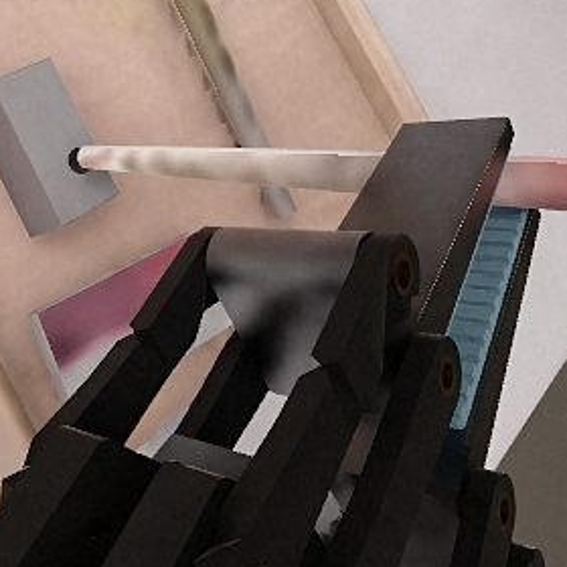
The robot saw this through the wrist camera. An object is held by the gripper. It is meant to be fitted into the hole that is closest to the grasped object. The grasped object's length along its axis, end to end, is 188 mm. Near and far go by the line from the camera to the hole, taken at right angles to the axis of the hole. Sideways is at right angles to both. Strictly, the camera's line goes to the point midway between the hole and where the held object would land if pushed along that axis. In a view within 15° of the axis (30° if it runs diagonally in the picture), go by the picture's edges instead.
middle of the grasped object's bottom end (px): (87, 156)
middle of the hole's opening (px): (80, 160)
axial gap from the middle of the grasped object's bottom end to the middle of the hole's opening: 7 mm
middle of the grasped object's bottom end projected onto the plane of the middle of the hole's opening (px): (79, 160)

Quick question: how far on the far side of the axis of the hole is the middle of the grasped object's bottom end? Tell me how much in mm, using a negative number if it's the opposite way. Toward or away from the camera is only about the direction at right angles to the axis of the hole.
0

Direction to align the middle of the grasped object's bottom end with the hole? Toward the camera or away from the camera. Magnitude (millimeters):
0 mm

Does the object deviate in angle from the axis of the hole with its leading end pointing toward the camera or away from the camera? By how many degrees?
5° toward

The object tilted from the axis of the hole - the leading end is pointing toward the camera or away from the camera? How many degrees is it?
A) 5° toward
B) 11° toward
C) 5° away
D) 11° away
A

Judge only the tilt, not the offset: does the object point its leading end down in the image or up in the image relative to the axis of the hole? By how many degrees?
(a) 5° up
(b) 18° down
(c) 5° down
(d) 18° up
d

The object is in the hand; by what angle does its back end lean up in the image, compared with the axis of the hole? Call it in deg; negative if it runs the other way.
-18
